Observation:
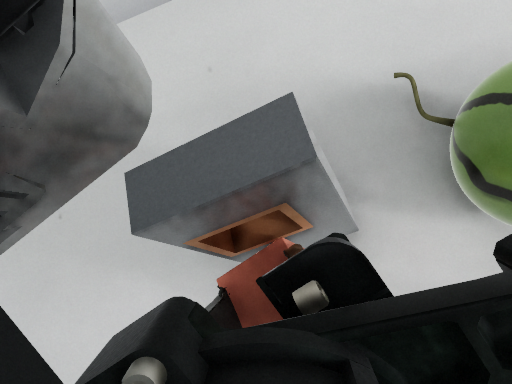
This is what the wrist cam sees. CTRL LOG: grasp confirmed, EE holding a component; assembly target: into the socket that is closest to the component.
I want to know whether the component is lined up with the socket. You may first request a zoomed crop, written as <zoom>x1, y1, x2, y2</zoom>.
<zoom>130, 150, 340, 360</zoom>
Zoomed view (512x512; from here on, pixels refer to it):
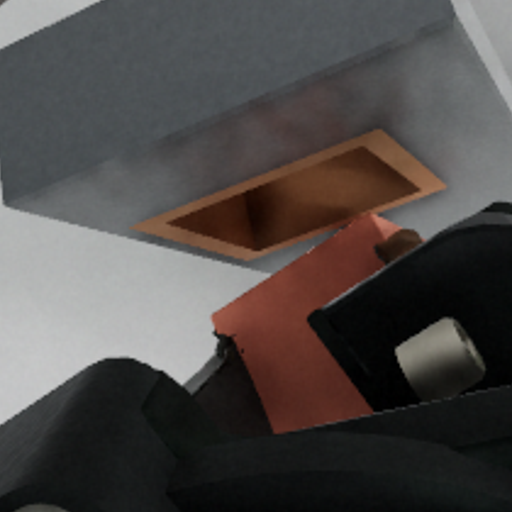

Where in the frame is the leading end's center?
(325,273)

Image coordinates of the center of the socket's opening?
(302,205)

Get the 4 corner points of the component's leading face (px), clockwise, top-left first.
(207,315), (369,210), (426,238), (289,324)

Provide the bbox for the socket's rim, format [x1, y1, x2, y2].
[163, 144, 422, 251]

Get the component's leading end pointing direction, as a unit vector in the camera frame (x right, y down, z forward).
[-0.44, -0.78, 0.45]

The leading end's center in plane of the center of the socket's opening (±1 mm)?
no

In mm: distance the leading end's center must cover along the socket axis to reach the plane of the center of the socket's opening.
10 mm

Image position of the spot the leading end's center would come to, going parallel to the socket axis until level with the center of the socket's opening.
(311,224)

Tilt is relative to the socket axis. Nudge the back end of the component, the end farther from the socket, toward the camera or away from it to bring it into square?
Away from it

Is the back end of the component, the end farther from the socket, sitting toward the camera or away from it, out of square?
Toward the camera

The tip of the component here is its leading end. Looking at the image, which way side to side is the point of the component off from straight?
Left

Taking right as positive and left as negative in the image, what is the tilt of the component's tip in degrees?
-12°

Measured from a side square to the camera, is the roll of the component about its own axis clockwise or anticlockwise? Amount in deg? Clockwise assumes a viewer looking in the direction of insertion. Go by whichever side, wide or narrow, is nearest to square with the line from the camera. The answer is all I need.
anticlockwise, 17 deg

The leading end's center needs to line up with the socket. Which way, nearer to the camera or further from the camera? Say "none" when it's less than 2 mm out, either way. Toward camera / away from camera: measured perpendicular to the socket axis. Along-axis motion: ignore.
nearer

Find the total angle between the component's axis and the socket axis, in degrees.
12 deg

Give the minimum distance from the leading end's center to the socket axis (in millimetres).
14 mm
